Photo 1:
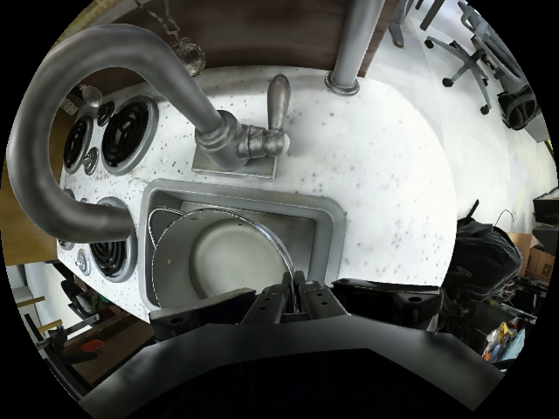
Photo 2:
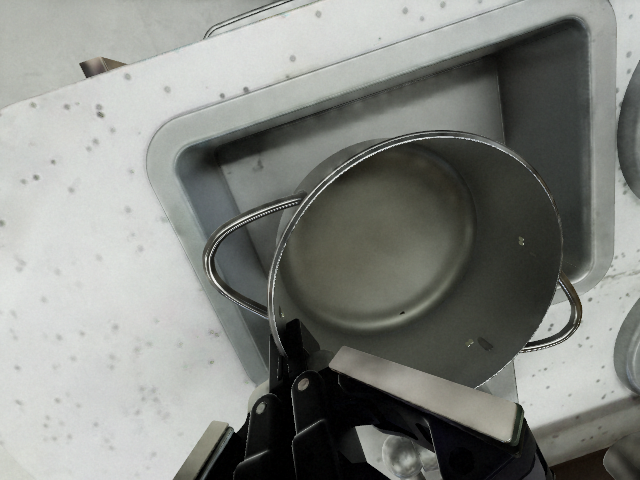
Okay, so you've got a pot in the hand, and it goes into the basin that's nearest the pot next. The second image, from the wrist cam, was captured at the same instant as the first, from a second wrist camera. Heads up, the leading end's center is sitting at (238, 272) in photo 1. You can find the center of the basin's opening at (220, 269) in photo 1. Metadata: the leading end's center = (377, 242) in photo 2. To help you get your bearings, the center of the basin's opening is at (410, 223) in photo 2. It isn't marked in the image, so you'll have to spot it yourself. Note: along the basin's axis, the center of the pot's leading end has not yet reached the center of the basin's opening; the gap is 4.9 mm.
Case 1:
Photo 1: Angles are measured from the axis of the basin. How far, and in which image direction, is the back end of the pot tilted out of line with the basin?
3° to the left
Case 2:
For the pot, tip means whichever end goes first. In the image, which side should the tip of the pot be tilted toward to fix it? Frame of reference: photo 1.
Left
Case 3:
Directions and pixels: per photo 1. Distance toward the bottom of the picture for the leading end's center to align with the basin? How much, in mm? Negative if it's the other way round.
-0.8
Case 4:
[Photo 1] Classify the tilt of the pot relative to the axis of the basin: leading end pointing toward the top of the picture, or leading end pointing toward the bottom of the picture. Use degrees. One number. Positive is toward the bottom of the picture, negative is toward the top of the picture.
1
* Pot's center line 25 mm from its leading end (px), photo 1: (229, 279)
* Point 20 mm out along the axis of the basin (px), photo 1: (212, 274)
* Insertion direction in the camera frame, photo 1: [0.07, 0.03, 1.00]
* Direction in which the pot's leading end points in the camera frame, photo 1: [0.13, 0.04, 0.99]
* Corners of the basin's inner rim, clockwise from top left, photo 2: (166, 154), (590, 10), (594, 276), (275, 383)
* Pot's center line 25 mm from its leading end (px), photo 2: (392, 259)
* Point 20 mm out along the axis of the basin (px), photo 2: (423, 235)
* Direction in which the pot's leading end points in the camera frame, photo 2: [-0.17, -0.34, 0.93]
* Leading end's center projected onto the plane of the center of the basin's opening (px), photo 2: (375, 239)
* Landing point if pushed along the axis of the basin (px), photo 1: (239, 271)
